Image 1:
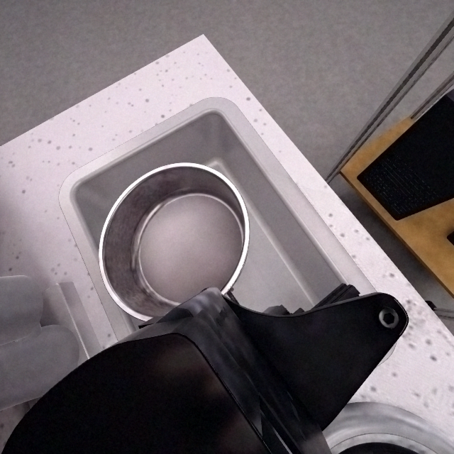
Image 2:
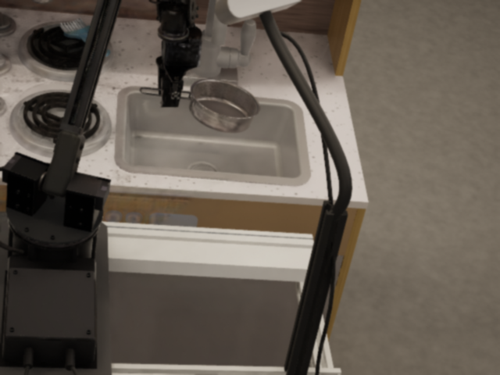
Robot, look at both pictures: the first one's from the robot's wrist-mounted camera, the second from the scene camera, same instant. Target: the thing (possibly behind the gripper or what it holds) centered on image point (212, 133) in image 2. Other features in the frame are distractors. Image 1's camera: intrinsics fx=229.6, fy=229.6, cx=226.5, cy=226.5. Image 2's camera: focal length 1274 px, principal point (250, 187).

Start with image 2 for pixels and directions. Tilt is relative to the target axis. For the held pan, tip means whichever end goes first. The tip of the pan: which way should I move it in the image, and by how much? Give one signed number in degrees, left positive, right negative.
-8°
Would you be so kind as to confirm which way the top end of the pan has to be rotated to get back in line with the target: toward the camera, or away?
Toward
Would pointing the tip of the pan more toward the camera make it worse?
Yes
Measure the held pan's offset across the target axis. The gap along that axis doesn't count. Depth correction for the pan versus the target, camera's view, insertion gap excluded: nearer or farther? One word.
nearer
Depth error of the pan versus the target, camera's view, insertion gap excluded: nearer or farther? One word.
farther
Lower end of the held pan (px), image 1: (188, 245)
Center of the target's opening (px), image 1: (206, 253)
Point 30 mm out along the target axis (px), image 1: (199, 247)
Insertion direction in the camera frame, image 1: [0.07, 0.24, 0.97]
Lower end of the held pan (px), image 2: (219, 116)
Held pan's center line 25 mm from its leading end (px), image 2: (224, 100)
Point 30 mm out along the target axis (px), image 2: (215, 116)
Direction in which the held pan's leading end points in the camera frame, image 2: [-0.29, 0.81, 0.51]
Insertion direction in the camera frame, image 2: [-0.15, 0.75, 0.65]
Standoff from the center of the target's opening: 25 mm
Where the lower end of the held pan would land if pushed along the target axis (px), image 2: (216, 130)
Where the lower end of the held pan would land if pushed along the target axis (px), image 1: (195, 250)
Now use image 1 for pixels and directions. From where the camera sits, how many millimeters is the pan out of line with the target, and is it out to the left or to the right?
9 mm, to the left
